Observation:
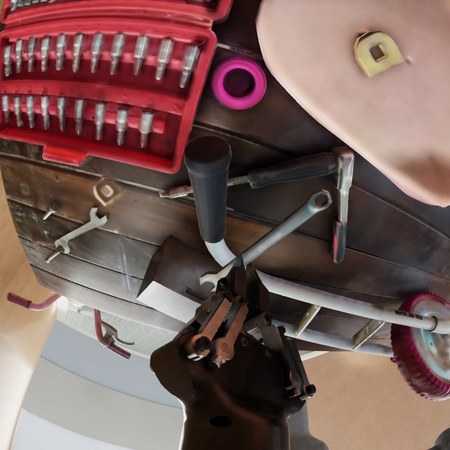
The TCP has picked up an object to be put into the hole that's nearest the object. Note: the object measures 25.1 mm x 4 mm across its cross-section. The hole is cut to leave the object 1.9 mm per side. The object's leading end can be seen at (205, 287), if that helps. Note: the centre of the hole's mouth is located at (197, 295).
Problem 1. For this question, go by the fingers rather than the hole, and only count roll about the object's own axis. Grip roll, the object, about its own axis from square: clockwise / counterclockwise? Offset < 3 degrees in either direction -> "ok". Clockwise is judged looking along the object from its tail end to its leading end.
ok
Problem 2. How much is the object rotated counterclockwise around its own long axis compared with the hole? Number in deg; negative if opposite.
-7.1
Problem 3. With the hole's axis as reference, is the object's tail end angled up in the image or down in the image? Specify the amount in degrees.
Down, 2.0 degrees
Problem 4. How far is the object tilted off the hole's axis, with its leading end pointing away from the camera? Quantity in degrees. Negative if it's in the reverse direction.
-0.2
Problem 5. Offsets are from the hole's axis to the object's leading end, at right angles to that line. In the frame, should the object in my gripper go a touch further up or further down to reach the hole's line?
down
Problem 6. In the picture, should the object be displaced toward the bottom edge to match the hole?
Yes
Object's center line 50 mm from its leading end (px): (238, 263)
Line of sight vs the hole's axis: 43.5 degrees
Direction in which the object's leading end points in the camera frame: [-0.65, 0.58, 0.50]
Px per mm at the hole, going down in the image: 0.9
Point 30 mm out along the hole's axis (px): (214, 282)
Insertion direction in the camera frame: [-0.62, 0.60, 0.50]
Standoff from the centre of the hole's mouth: 14 mm
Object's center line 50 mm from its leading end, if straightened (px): (237, 262)
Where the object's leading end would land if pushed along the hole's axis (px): (197, 292)
